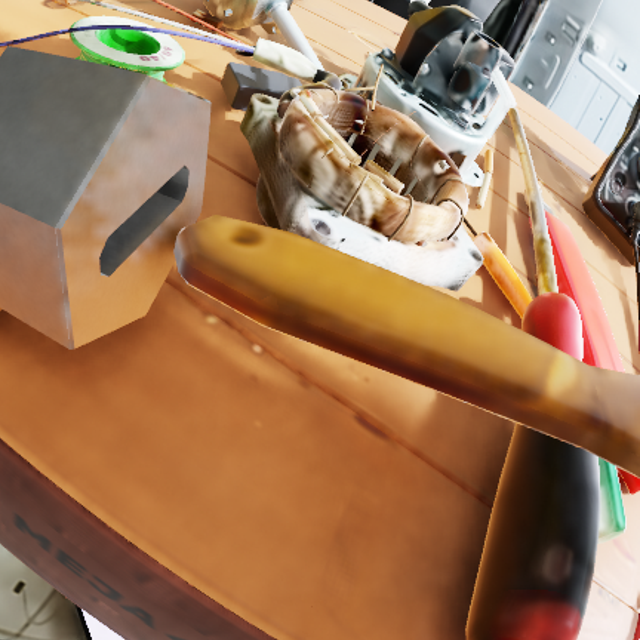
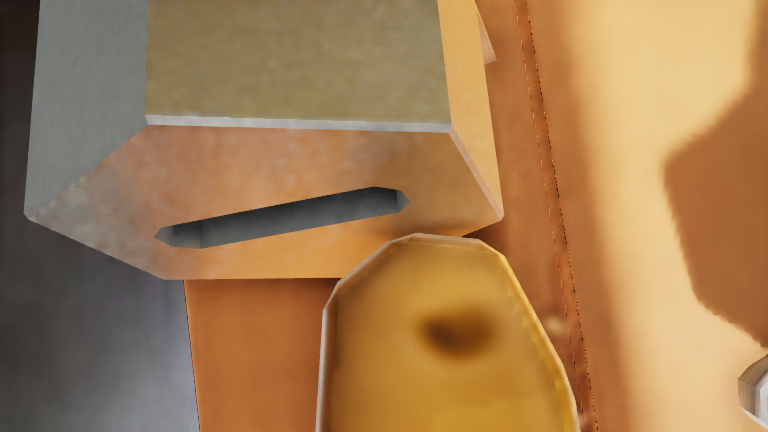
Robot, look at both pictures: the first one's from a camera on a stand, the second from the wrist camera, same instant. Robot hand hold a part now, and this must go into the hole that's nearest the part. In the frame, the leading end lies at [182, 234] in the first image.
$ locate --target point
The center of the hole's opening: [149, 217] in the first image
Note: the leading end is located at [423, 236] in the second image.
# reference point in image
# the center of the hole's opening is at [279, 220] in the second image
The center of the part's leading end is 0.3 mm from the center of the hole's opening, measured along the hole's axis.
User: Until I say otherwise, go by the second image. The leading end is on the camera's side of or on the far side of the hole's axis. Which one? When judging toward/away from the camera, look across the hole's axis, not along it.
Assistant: Far side

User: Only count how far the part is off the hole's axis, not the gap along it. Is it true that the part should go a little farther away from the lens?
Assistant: No

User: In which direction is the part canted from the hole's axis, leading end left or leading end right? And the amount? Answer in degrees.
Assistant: Left, 1°

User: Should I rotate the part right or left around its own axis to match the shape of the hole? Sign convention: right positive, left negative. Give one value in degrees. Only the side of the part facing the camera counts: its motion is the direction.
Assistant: -13

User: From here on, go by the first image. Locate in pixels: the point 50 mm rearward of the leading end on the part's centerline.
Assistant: [428, 338]

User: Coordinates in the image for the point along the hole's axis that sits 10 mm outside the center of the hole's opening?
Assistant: [204, 240]

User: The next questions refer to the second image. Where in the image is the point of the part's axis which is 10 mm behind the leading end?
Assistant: [434, 324]

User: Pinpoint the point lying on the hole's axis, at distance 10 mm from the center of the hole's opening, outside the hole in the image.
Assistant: [282, 315]

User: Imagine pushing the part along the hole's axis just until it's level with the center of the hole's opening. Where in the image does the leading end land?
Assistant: [423, 234]

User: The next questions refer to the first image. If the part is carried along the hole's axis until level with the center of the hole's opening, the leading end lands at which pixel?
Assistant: [180, 233]
